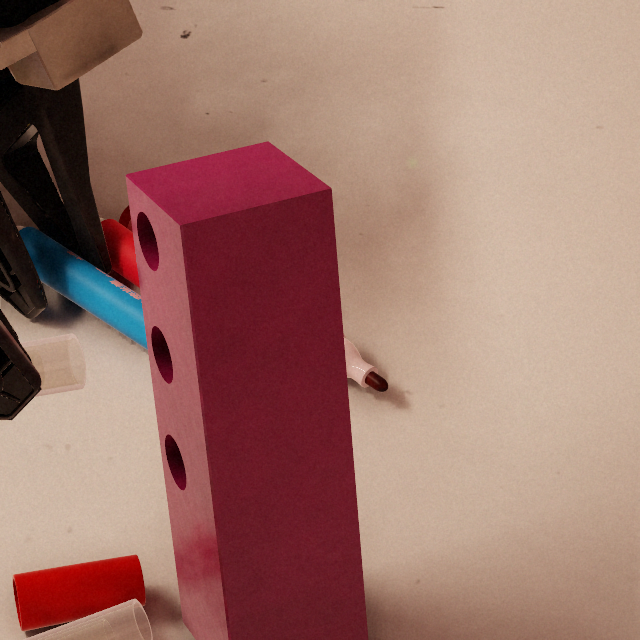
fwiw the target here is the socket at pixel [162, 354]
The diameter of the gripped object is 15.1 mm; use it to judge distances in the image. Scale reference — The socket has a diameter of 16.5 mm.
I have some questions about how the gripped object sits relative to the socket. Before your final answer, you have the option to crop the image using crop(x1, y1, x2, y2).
crop(0, 240, 220, 460)
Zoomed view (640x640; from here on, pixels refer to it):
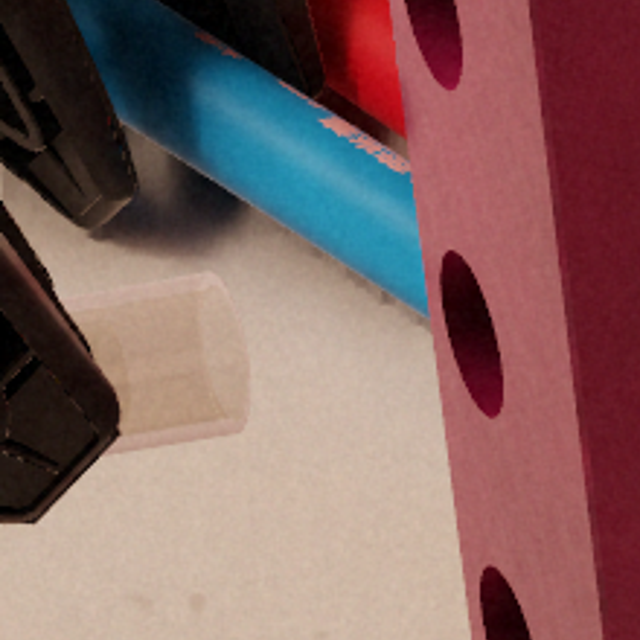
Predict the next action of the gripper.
Tilt the gripped object's rear end 4.5° down in the image and 3.3° farther from the camera, pivoting on its leading end. Shift the gripped object 4.3 mm down in the image and 11.4 mm farther from the camera. Then push it straight in.
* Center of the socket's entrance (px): [471, 334]
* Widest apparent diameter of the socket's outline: 173 px
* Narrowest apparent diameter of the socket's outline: 46 px
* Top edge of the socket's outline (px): [449, 250]
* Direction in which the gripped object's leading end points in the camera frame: [0.90, -0.16, 0.40]
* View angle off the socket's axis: 74.5°
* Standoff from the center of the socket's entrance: 26.3 mm
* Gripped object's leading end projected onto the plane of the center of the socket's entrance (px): [491, 282]
